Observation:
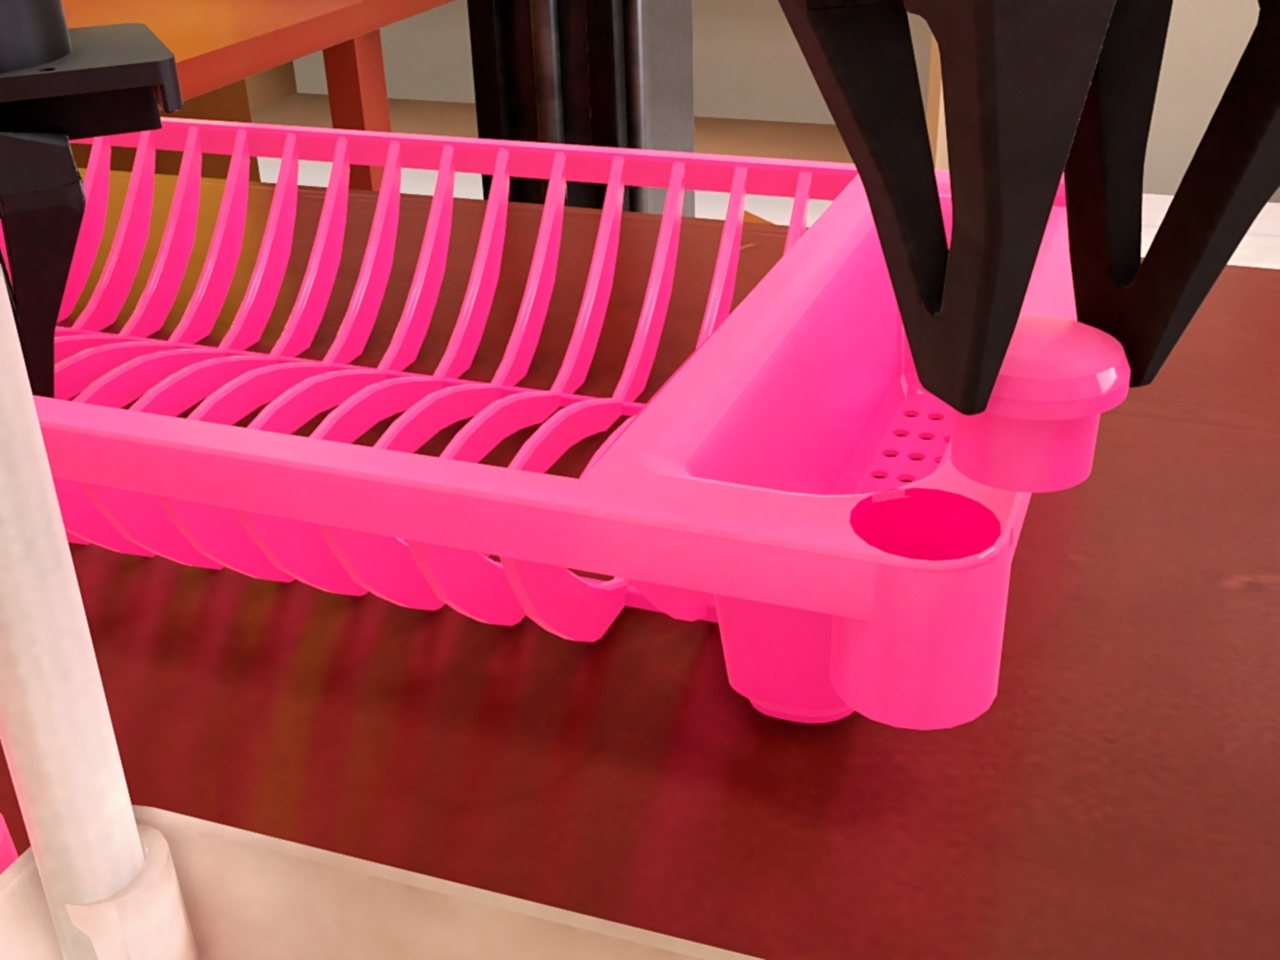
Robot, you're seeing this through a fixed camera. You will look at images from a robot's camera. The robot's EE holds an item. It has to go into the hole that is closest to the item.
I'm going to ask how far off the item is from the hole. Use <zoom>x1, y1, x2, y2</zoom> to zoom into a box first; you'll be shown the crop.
<zoom>700, 130, 1280, 710</zoom>
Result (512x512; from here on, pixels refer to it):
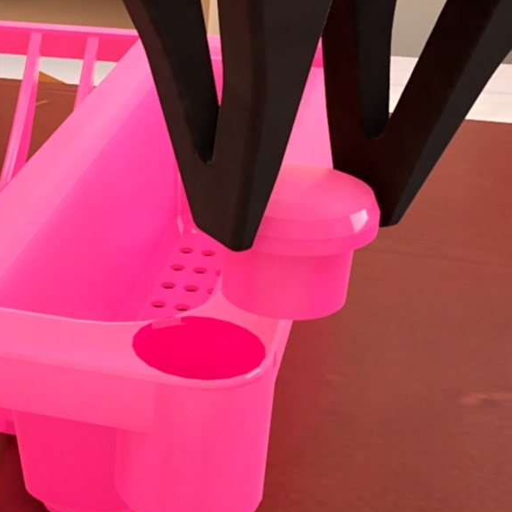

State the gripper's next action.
Move the item 14.1 mm left and 7.3 mm to the near side. Then push it straight in.
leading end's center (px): (282, 292)
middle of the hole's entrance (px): (198, 347)
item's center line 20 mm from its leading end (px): (293, 190)
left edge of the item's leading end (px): (221, 287)
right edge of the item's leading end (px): (345, 297)
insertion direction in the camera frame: [0.03, 0.89, 0.46]
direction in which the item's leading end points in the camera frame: [0.02, 0.89, 0.45]
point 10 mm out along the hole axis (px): (201, 298)
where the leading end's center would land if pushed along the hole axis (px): (277, 335)
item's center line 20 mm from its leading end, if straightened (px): (293, 190)
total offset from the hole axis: 15.9 mm
